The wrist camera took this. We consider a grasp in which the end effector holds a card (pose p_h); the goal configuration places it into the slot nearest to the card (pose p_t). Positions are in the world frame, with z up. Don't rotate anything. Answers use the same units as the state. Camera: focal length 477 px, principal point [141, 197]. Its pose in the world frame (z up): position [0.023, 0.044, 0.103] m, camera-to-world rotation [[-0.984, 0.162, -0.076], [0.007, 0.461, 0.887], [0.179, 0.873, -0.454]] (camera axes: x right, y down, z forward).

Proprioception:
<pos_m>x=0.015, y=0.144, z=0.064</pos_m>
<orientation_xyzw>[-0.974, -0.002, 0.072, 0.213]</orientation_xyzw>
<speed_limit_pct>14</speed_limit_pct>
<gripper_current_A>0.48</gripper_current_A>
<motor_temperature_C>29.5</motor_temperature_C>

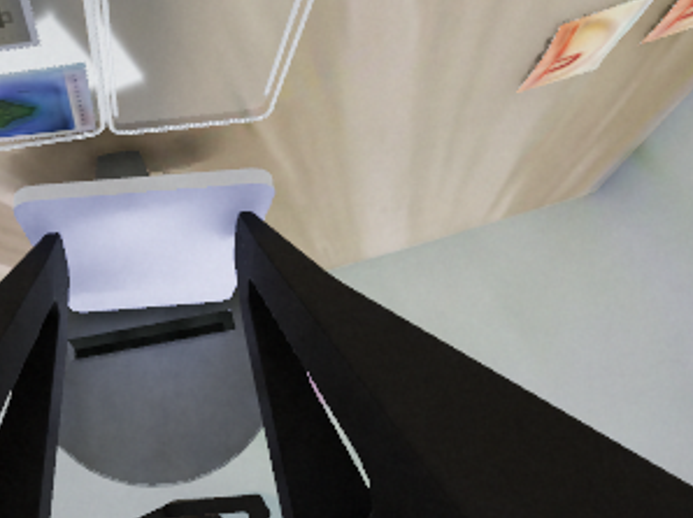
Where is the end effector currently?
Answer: x=0.015, y=0.144, z=0.064
